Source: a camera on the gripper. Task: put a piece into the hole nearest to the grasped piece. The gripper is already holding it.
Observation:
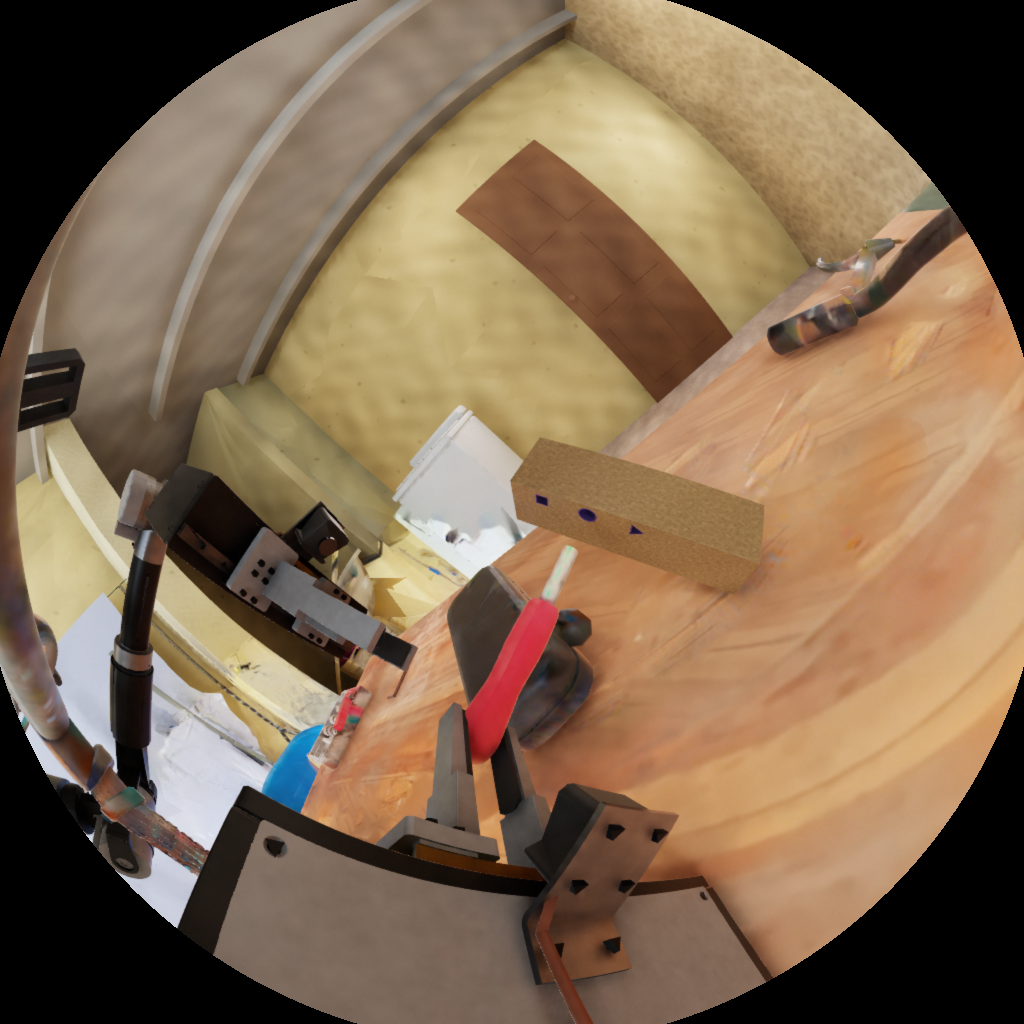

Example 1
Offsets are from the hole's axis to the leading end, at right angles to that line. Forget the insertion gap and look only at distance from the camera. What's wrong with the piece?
Too far from the camera.
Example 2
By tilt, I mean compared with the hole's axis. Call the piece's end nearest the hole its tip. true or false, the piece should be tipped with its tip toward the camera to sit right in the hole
false
